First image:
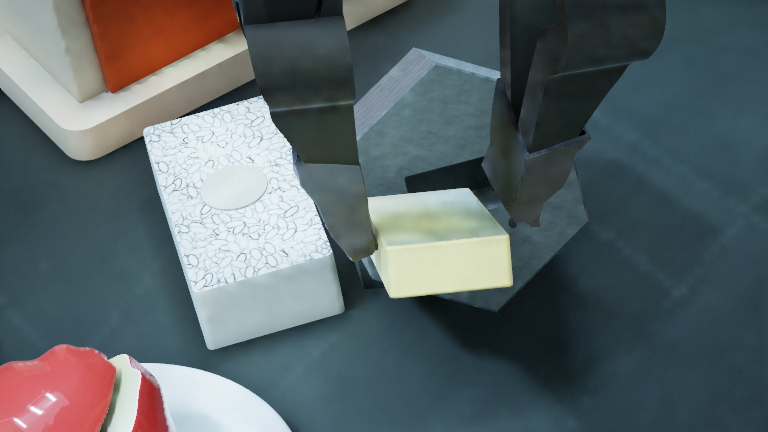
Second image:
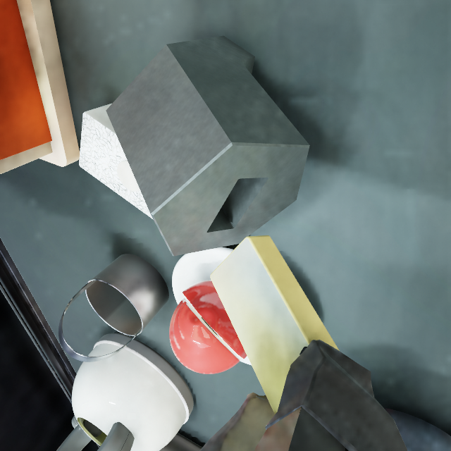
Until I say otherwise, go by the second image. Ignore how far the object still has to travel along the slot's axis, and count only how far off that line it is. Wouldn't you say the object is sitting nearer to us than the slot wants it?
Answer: No
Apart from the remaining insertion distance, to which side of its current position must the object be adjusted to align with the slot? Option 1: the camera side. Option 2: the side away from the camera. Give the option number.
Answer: 1
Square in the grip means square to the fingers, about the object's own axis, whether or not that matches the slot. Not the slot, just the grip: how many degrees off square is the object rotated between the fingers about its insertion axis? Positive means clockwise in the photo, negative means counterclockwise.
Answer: 2°
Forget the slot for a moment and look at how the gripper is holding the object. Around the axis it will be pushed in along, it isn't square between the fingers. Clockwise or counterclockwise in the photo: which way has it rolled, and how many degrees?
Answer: clockwise, 2 degrees
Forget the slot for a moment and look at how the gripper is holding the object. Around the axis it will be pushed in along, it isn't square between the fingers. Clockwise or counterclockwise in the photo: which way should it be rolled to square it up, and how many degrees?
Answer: counterclockwise, 2 degrees
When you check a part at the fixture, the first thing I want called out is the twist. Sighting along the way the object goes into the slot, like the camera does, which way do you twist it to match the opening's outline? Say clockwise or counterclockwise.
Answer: counterclockwise
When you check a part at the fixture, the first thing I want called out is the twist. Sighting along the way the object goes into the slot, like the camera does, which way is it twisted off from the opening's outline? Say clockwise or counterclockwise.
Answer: clockwise
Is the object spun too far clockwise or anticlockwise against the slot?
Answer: clockwise
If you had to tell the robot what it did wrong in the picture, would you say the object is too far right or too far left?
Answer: I'd say it's too far left.
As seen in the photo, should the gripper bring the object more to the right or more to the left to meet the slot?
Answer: It should bring it more to the right.
